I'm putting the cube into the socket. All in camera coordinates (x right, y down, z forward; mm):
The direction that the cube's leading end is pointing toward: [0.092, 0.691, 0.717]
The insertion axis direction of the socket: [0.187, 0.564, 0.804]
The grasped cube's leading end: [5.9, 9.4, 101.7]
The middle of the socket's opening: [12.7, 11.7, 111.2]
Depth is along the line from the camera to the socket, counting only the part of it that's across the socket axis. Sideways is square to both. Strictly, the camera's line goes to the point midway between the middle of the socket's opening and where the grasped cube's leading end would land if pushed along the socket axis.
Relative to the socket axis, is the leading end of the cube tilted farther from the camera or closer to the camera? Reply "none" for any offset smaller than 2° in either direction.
closer
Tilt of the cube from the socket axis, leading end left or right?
left
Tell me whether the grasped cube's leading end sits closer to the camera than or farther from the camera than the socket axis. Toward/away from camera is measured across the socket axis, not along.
closer
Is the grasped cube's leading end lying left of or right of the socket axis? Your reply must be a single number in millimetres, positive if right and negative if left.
-5
